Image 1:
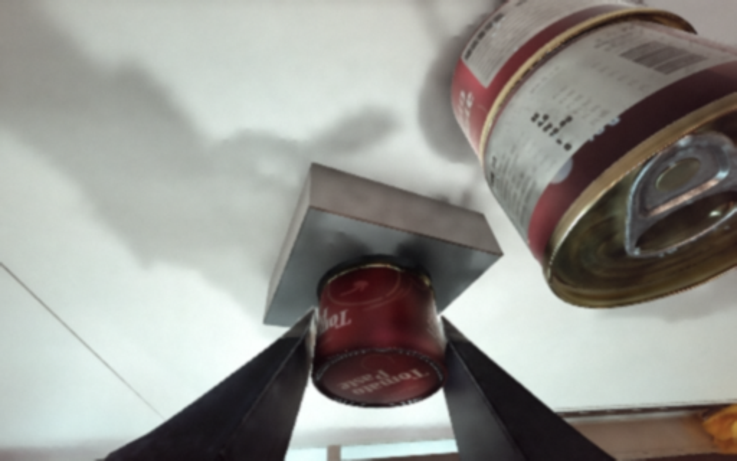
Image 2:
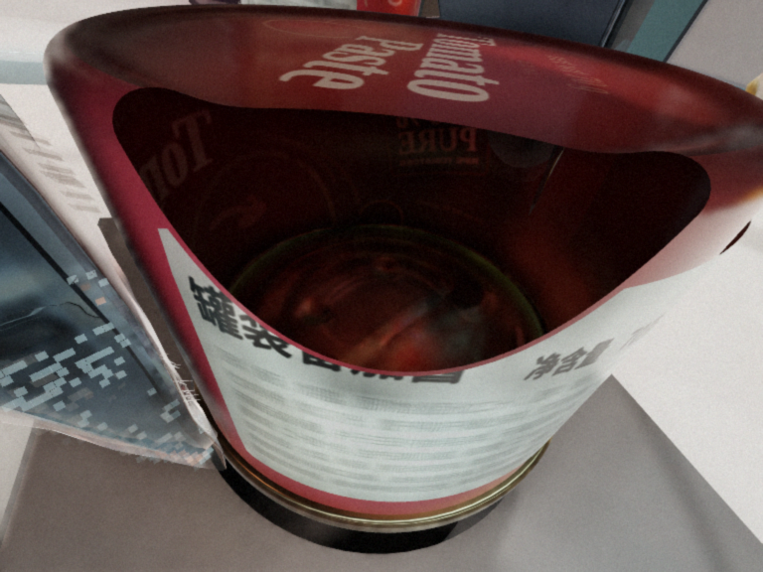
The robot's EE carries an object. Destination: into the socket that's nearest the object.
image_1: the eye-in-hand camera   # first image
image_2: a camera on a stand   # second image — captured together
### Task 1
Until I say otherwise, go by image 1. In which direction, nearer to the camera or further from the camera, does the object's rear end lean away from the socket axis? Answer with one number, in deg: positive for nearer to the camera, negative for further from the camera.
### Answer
6
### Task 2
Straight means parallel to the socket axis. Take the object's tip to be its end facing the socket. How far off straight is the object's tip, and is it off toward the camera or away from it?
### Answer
6°, away from the camera
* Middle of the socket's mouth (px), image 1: [374, 290]
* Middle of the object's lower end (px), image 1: [376, 299]
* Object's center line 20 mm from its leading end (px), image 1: [378, 337]
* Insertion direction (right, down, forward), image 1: [-0.08, -0.72, 0.69]
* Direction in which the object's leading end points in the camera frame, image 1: [-0.01, -0.65, 0.76]
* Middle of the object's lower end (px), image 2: [382, 332]
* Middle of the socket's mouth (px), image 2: [374, 350]
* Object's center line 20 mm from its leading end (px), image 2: [396, 227]
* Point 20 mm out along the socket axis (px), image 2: [403, 261]
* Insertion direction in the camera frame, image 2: [-0.20, 0.71, 0.67]
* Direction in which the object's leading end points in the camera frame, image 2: [-0.09, 0.74, 0.67]
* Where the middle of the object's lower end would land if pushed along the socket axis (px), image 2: [376, 349]
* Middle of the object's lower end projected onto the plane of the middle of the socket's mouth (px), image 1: [375, 290]
